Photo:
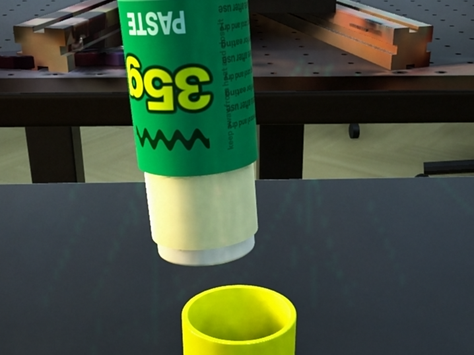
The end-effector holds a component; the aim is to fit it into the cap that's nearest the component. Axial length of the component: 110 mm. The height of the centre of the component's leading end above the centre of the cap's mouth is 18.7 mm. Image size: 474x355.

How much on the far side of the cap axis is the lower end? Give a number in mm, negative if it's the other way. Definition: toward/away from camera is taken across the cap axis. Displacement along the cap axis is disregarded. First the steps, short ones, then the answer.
Lower end at (207, 248), cap at (239, 312)
Gap along the axis ≈ 18.7 mm
Pushed straight in, it lands at (208, 310)
Its miss has a component of 2.5 px further from the camera
Scale that way ≈ 1.93 px/mm
Offset = 2.5 / 1.93 = 1.3 mm
Answer: +1.3
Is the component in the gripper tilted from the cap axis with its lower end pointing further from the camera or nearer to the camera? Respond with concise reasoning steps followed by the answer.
Lower end at (207, 248)
50 mm back along its center line: (188, 51)
If it were straight, that would be at (202, 54)
The difference has a component of 4.4 px further from the camera
At about 0.93 px/mm, that's 4.4 / 0.93 = 4.7 mm
Its back end leans asin(4.7 / 50) = 5° that way, so its lower end points nearer to the camera
Answer: nearer
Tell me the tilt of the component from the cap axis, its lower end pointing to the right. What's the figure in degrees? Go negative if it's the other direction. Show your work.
Lower end at (207, 248)
50 mm back along its center line: (188, 51)
If it were straight, that would be at (202, 54)
The difference has a component of 14.6 px to the left
At about 4.32 px/mm, that's 14.6 / 4.32 = 3.4 mm
Its back end leans asin(3.4 / 50) = 4° that way, so its lower end points to the right
Answer: +4
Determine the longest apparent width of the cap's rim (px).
102 px
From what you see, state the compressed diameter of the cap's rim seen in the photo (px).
53 px
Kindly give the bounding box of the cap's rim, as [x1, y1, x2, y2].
[187, 287, 289, 340]
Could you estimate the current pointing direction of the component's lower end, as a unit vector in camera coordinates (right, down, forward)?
[0.06, 0.93, 0.36]
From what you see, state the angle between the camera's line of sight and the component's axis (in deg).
69°
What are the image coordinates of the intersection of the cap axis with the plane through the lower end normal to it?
(238, 250)
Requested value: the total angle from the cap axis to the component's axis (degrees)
7°
